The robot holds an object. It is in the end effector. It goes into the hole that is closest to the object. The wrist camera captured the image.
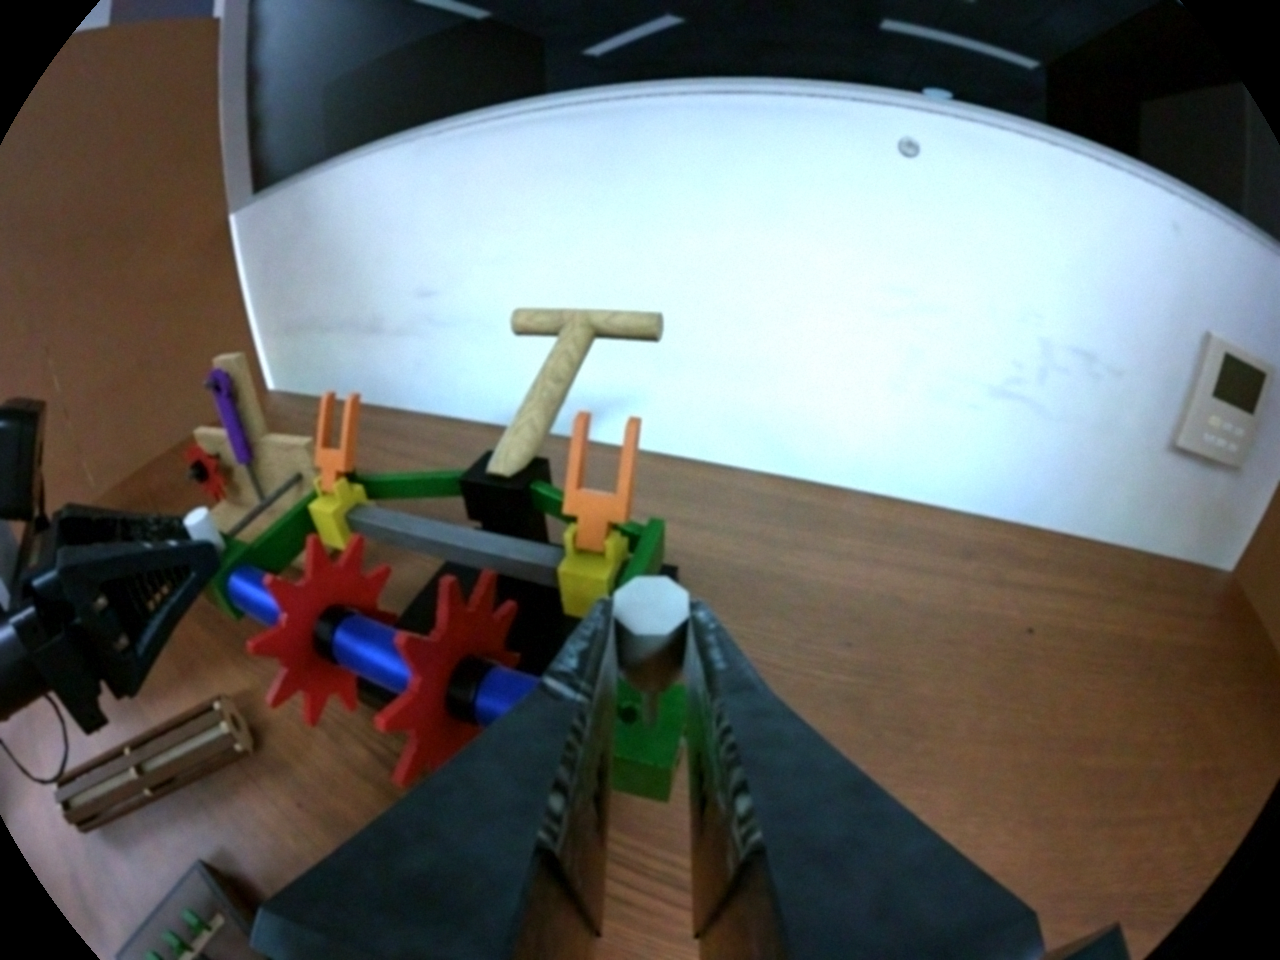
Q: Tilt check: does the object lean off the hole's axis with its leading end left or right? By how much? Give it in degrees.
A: 0°
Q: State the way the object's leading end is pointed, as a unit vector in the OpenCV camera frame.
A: [0.01, 0.80, 0.60]
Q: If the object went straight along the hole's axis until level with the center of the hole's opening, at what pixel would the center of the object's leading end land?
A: [650, 731]
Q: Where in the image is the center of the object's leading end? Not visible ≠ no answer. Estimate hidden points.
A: [650, 725]
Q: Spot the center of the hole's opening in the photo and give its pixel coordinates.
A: [628, 713]
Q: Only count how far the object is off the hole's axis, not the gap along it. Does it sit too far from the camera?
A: No.
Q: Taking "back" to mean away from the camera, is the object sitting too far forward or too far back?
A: too far forward
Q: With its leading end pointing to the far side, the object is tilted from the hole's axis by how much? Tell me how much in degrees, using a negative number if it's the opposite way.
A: 5
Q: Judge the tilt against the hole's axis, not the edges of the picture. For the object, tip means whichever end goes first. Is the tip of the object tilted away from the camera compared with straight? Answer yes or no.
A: yes
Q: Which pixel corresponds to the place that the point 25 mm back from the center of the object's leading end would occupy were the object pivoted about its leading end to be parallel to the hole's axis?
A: [650, 673]
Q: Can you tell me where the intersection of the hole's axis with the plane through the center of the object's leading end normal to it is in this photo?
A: [628, 707]
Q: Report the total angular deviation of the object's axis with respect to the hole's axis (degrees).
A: 5°
